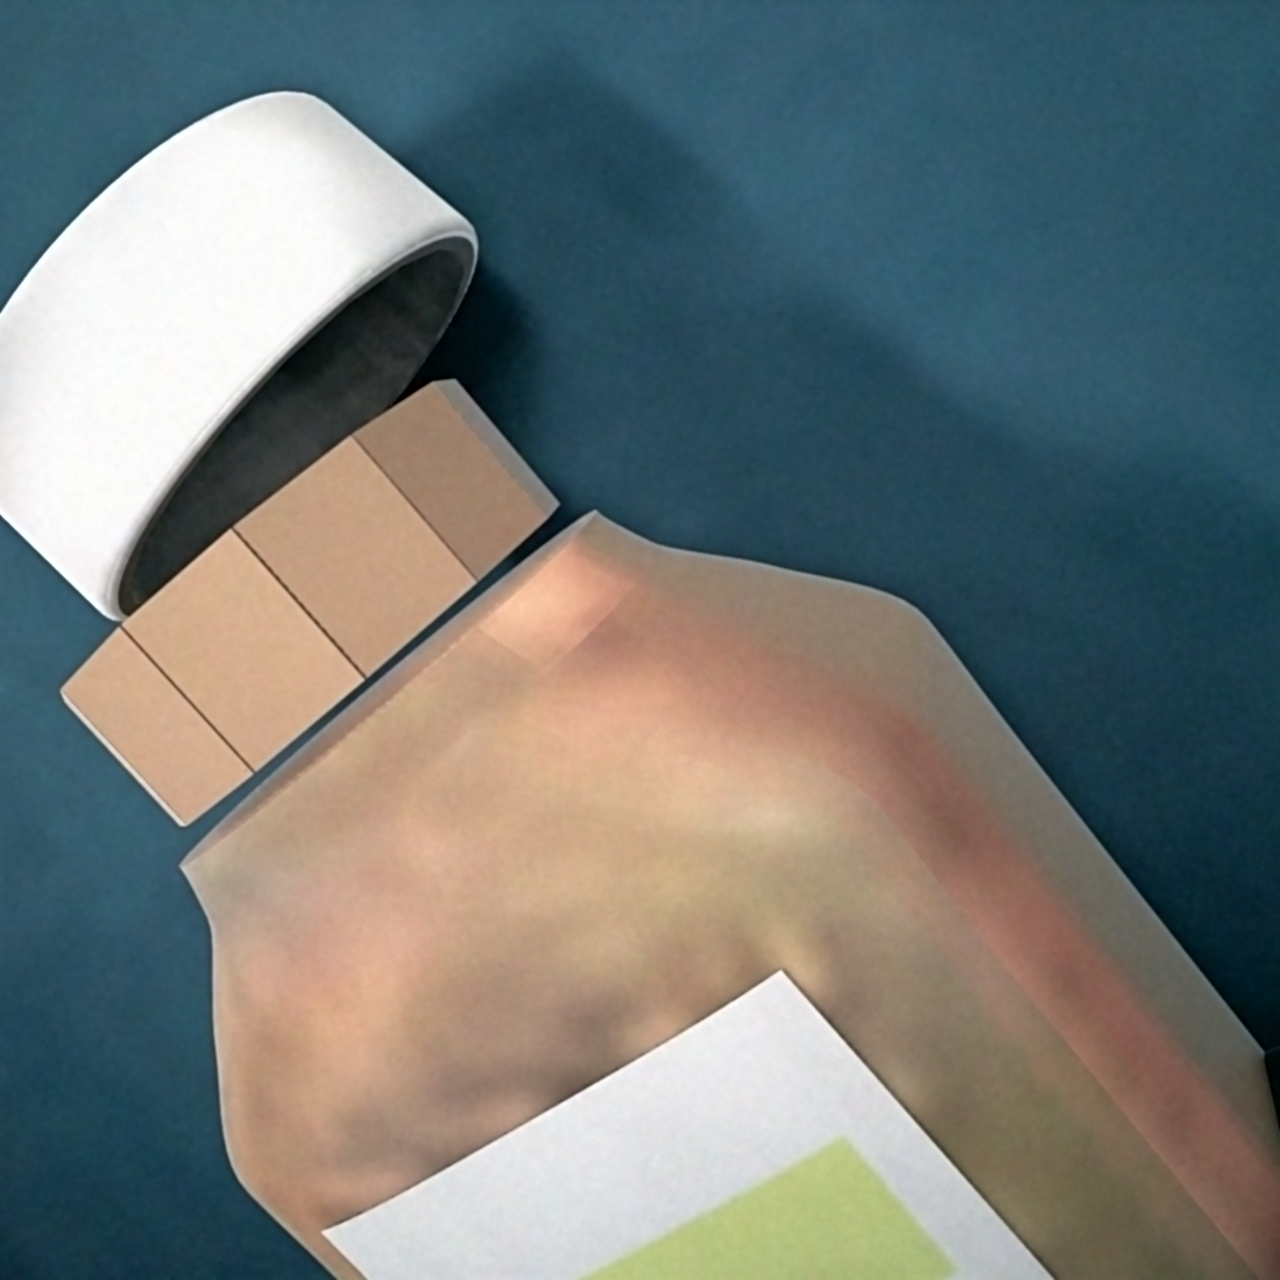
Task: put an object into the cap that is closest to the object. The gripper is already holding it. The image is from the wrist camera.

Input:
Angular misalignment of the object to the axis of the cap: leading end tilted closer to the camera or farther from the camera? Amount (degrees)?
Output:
5 degrees closer
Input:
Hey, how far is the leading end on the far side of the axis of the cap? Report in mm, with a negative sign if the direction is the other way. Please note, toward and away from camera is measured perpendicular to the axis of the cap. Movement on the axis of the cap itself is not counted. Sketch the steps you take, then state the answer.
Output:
Leading end at (263, 537), cap at (305, 431)
Gap along the axis ≈ 5.2 mm
Pushed straight in, it lands at (208, 488)
Its miss has a component of 31.6 px closer to the camera
Scale that way ≈ 3.16 px/mm
Offset = 31.6 / 3.16 = 10.0 mm
Answer: -10.0
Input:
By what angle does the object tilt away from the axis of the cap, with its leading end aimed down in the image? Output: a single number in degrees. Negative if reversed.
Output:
-7
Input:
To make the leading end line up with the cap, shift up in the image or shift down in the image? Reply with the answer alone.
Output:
up
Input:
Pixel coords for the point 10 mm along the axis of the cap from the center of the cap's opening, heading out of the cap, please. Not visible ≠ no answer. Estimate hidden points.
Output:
(400, 517)
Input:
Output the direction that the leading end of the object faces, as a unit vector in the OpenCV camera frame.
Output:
[-0.64, -0.76, -0.14]
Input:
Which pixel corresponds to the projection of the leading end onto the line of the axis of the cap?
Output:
(355, 476)
